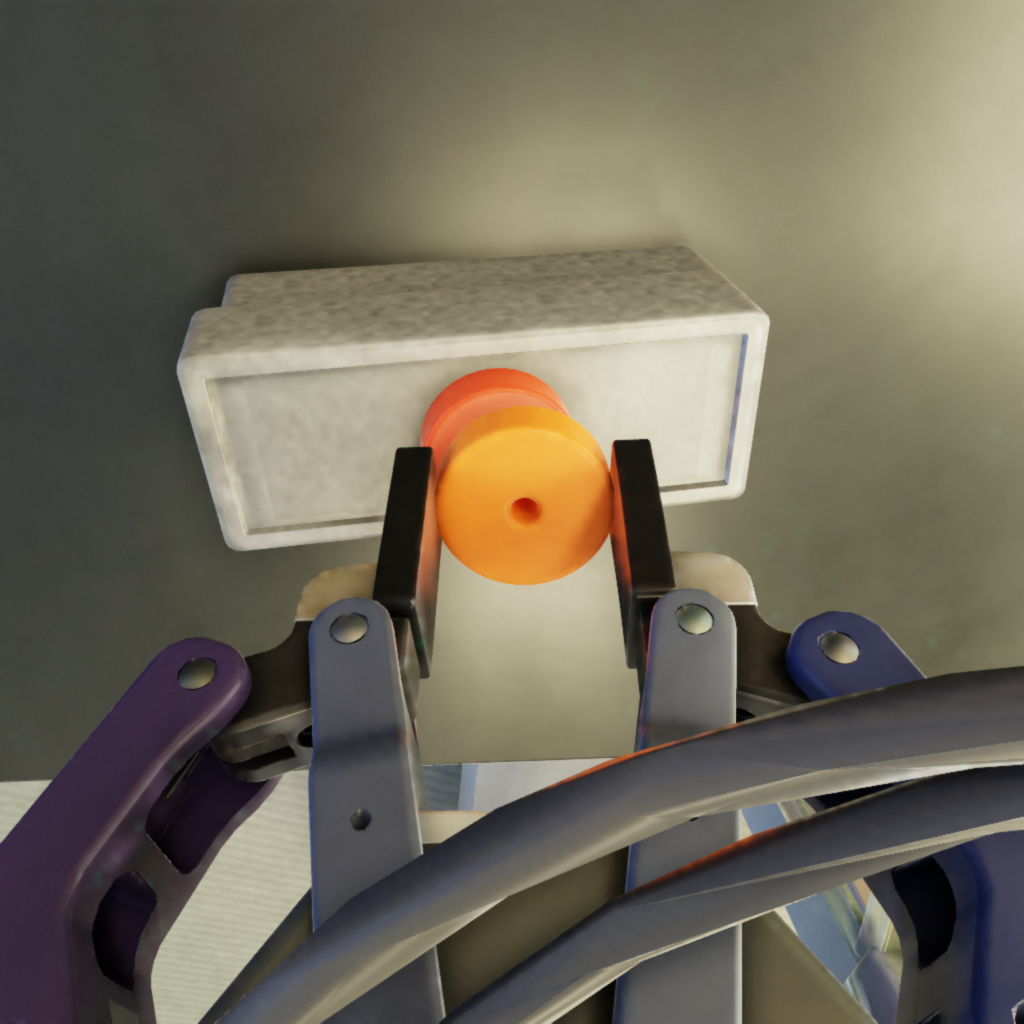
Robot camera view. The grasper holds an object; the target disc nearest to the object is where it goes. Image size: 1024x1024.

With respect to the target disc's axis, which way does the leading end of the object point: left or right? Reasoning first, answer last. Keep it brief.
Leading end at [523, 484]
10 mm back along its center line: [524, 508]
If it were straight, that would be at [532, 510]
The difference has a component of 6.7 px left
At about 5.33 px/mm, that's 6.7 / 5.33 = 1.3 mm
Its back end leans asin(1.3 / 10) = 7° that way, so its leading end points right
So: Right
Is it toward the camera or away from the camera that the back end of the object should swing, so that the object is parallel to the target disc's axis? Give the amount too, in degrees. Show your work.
If it were straight, the object would be seen about 32° from end-on
It's seen about 27° from end-on
Its back end leans 32 - 27 = 5° toward the camera, so its leading end points away from the camera
So: Away, 5°
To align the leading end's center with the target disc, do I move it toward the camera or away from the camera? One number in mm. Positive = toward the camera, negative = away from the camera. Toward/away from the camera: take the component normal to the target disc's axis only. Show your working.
Leading end at [523, 484], target disc at [502, 462]
Gap along the axis ≈ 12.5 mm
Pushed straight on, it lands at [514, 454]
Its miss has a component of 4.0 px toward the camera
Scale that way ≈ 4.1 px/mm
Offset = 4.0 / 4.1 = 1.0 mm
So: -1.0
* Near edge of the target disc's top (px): [480, 391]
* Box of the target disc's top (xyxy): [422, 387, 579, 528]
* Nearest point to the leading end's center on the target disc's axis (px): [511, 492]
